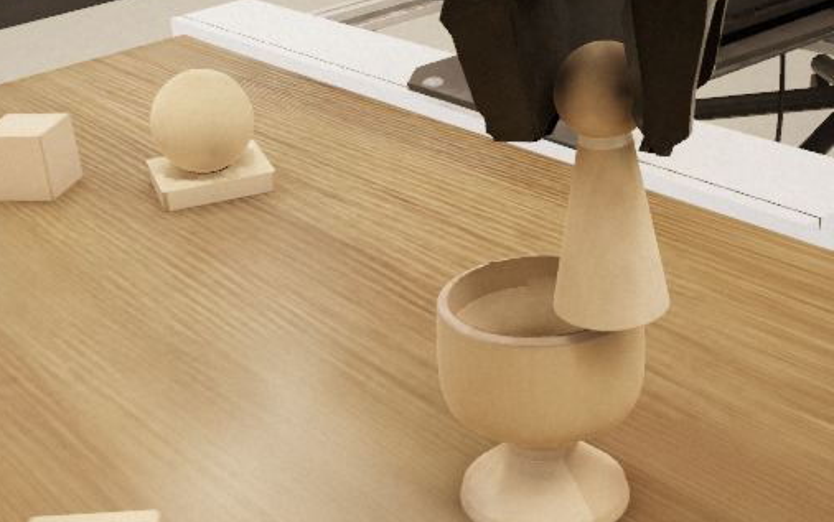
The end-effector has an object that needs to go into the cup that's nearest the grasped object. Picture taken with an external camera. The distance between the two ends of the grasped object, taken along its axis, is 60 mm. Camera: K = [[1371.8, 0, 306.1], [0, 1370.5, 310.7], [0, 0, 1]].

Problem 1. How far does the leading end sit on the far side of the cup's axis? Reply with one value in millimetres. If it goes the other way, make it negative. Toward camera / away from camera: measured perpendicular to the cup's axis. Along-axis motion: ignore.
-15.4
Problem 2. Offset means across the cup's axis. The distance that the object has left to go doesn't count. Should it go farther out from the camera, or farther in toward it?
Farther out from the camera, 15.4 mm.
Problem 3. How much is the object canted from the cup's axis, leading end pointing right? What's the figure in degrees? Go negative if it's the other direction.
1
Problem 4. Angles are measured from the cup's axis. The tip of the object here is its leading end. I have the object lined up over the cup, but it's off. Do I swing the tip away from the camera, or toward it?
Toward the camera.
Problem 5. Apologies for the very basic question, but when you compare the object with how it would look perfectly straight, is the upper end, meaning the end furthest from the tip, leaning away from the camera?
No
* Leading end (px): (610, 303)
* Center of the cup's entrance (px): (537, 295)
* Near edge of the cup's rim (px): (536, 338)
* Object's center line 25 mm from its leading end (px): (607, 200)
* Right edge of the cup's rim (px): (631, 293)
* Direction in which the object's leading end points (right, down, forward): [0.13, 0.87, 0.47]
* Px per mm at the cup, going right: 4.3
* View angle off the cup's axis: 64 degrees
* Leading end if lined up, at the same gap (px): (537, 275)
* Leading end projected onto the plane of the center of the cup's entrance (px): (611, 324)
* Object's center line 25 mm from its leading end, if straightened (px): (609, 198)
